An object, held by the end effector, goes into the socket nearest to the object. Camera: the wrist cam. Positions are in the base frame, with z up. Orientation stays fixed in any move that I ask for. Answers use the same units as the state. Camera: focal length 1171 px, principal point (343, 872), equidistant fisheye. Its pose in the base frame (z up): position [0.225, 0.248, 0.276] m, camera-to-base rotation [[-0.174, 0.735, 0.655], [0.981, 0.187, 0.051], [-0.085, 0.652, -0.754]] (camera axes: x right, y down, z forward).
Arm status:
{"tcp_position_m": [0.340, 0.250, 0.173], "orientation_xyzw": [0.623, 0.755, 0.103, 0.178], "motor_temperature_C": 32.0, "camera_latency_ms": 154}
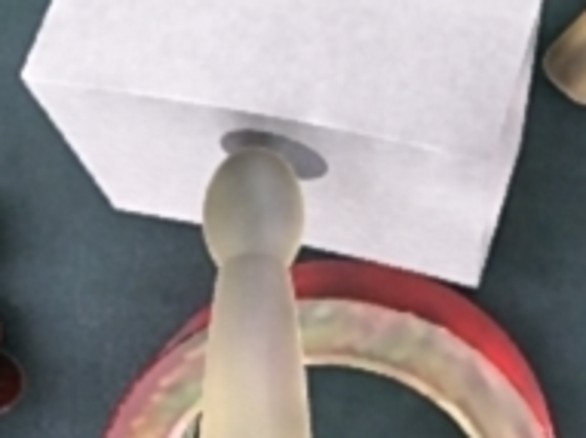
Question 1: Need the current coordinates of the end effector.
[0.340, 0.250, 0.173]
